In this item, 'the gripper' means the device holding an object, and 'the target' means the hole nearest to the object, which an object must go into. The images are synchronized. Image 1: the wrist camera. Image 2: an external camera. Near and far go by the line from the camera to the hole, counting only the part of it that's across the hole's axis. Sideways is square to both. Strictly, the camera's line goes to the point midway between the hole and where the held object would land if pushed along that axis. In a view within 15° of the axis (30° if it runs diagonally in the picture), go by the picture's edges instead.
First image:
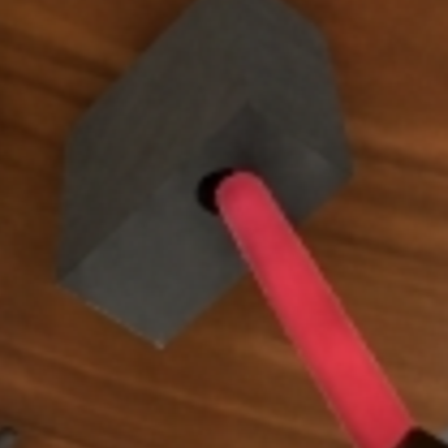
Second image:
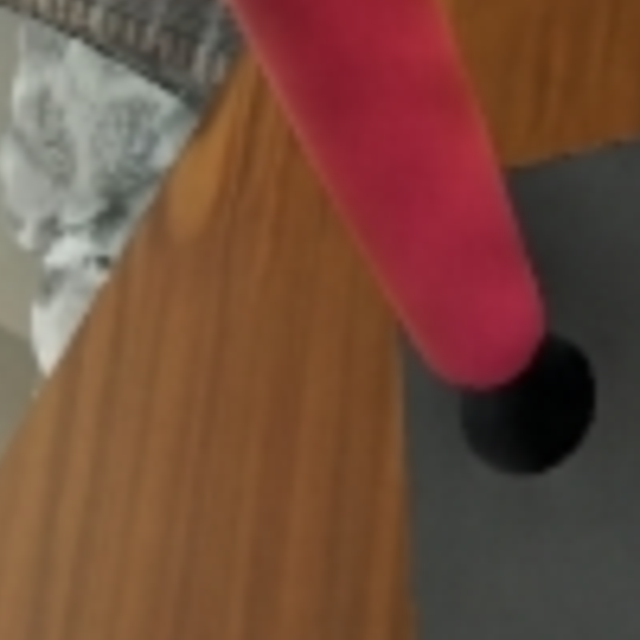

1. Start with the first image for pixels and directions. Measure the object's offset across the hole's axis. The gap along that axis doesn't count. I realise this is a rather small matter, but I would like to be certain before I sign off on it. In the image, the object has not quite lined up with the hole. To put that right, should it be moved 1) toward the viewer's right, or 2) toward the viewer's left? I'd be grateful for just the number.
2
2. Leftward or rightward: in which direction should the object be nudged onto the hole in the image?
Leftward
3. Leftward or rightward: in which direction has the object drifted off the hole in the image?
Rightward
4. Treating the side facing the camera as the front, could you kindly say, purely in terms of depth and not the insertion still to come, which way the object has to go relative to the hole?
Toward the back
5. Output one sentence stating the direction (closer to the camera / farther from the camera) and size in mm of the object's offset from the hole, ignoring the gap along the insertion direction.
The object is 3.7 mm closer to the camera.
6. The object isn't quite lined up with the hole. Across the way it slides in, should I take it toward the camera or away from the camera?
away
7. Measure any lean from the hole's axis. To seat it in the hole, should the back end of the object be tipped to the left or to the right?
left
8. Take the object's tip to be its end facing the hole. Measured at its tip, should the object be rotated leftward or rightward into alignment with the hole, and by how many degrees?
Rightward, 18°
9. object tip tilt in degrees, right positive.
-18
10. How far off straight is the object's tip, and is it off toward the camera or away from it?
6°, toward the camera
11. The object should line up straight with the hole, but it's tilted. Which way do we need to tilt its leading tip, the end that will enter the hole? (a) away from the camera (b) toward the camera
a
